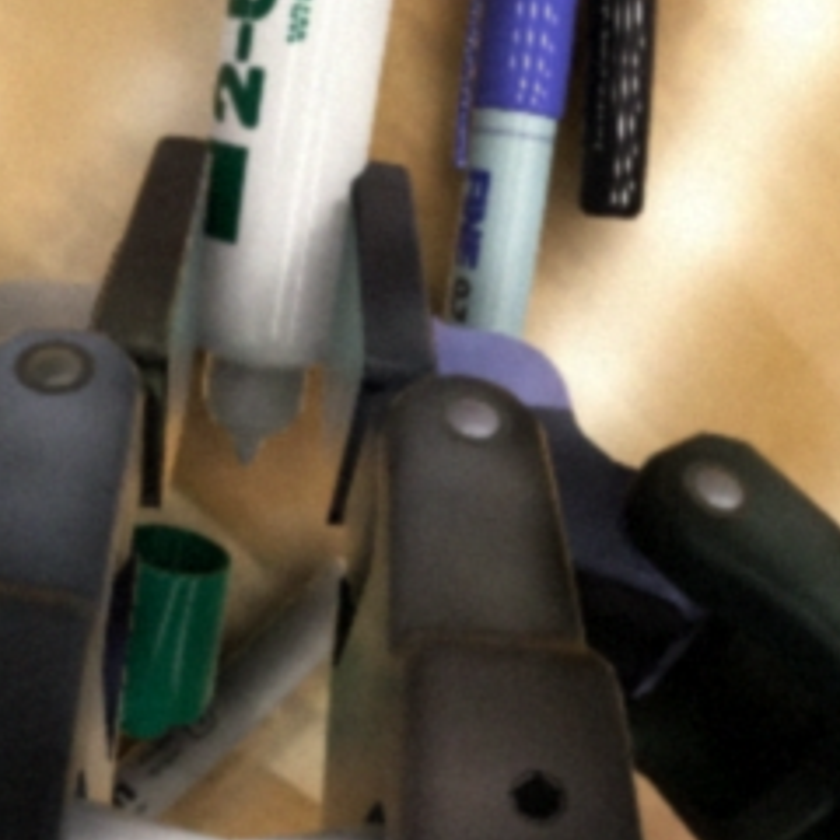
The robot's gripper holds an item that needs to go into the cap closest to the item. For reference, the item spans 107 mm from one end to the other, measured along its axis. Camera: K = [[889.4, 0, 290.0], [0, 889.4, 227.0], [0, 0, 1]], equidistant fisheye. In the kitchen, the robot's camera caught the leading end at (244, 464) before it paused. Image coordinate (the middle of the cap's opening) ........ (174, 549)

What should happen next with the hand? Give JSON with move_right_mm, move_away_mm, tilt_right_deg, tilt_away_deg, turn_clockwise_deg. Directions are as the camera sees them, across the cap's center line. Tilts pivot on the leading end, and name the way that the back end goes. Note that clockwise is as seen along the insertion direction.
{"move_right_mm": -5.9, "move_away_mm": 3.2, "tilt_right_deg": 5, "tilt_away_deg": 8, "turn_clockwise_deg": 0}

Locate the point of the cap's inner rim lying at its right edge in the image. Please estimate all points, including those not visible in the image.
(227, 562)

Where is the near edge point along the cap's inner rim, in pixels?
(167, 572)

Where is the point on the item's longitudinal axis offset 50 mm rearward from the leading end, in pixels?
(308, 42)

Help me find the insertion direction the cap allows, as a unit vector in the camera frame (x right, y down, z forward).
[-0.24, 0.97, 0.06]

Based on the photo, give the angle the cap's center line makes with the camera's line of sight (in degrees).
65°

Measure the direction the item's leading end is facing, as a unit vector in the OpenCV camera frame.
[-0.15, 0.97, 0.19]

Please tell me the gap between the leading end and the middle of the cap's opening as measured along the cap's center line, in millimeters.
15 mm

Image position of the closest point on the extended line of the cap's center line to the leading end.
(199, 444)

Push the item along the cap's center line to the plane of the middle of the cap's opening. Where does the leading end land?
(217, 571)

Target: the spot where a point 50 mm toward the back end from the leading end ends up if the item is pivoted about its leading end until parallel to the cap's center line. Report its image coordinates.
(347, 55)

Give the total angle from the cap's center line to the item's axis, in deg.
9°
